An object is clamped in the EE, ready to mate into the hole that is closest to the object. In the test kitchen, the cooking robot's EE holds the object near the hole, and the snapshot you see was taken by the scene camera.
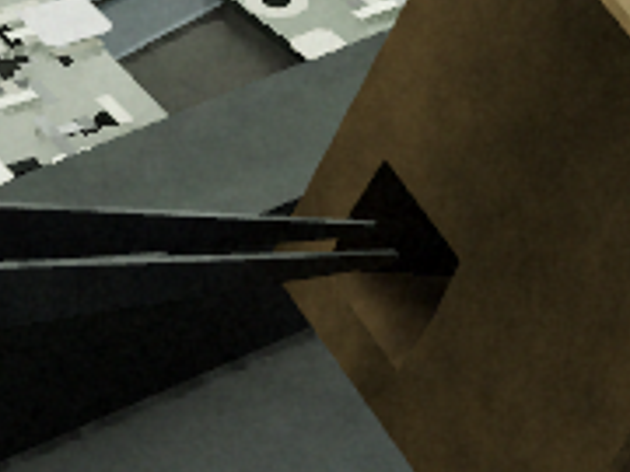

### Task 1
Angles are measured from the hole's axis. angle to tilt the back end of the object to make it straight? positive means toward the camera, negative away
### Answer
+4°
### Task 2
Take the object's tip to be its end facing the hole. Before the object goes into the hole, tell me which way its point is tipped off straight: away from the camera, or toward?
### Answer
Toward
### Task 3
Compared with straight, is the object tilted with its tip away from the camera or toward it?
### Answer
It's tilted with its tip toward the camera.
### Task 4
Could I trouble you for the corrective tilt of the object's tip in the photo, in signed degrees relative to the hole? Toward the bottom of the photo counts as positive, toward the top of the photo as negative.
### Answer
+5°
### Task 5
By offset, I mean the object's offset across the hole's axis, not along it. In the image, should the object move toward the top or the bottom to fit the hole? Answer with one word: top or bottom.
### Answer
bottom
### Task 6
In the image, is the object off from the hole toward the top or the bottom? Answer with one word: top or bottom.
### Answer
top
